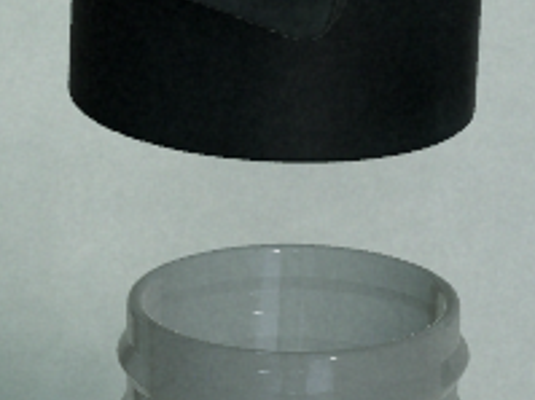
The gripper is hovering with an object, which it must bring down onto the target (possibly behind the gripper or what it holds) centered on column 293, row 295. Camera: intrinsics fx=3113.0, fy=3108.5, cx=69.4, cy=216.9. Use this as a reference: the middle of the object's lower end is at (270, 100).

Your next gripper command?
Tilt the object's back end 2 degrees left, pivoting on its bottom. Move the object 2 mm right. Then slide it straight on.
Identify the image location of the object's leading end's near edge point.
(269, 164)
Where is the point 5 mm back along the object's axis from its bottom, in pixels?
(273, 53)
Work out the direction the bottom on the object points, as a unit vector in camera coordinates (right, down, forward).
[-0.03, 0.94, 0.33]
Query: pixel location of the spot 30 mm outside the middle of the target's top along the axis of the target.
(296, 14)
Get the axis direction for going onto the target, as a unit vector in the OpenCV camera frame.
[0.01, 0.95, 0.31]
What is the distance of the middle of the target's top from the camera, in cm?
32.2 cm
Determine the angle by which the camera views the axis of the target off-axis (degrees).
70 degrees
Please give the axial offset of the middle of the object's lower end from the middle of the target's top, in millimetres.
21 mm
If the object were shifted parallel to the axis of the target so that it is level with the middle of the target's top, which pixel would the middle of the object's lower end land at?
(268, 296)
